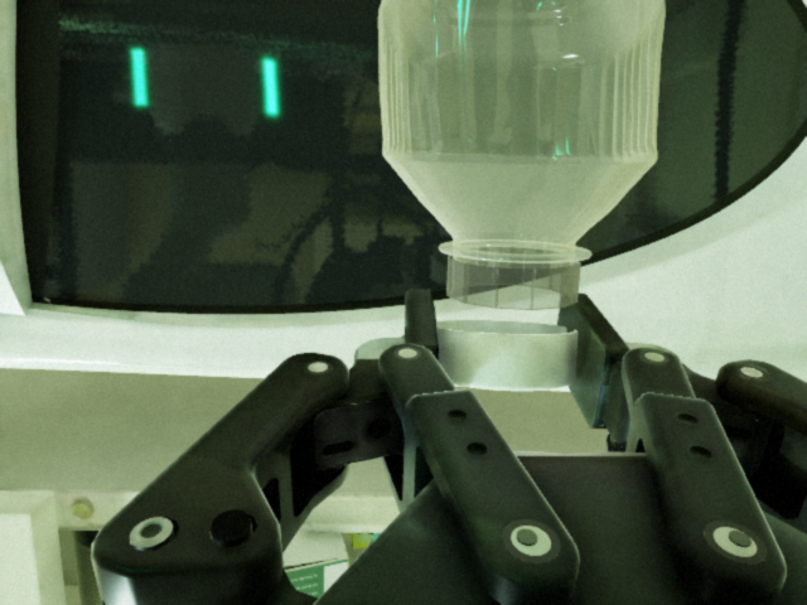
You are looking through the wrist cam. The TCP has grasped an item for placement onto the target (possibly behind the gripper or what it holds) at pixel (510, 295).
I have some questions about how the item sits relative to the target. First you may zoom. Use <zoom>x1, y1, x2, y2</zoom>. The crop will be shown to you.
<zoom>380, 220, 620, 460</zoom>
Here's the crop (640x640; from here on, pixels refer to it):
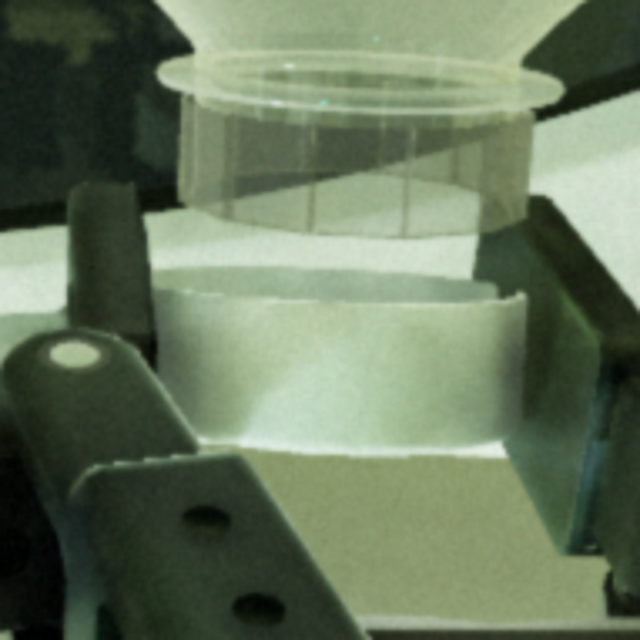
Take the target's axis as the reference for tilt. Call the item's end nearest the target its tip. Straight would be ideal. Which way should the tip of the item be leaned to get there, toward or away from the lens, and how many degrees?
Toward the lens, 9°
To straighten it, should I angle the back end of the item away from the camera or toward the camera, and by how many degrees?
Away from the camera, 9 degrees
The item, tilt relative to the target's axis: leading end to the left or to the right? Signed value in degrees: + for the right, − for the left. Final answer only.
-1
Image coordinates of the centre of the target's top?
(348, 200)
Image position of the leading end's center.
(322, 282)
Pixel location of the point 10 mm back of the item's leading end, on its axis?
(318, 380)
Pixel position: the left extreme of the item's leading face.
(125, 273)
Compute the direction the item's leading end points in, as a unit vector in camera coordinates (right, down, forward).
[0.03, -1.00, -0.05]
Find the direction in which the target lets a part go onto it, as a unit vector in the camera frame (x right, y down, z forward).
[0.02, -0.98, -0.21]
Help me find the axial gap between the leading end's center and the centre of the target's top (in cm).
0.9
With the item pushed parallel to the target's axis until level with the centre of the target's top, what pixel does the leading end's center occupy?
(326, 199)
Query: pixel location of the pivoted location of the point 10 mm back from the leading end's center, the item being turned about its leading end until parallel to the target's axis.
(316, 376)
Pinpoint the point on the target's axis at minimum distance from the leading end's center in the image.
(342, 283)
